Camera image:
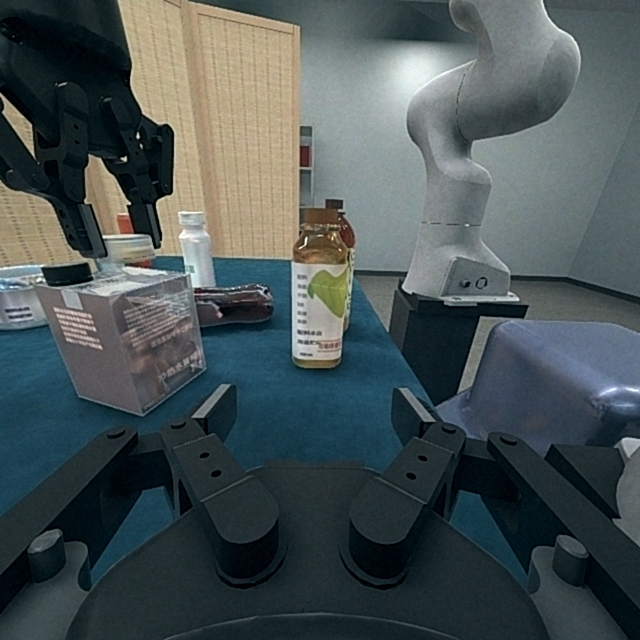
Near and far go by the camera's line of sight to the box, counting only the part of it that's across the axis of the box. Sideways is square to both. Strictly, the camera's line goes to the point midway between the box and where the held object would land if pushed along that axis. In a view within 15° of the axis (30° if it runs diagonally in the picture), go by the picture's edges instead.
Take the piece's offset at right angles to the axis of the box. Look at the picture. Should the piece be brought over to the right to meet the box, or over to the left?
left

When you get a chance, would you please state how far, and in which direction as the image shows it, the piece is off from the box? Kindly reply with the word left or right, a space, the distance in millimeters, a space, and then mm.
right 10 mm

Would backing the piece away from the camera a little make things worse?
No
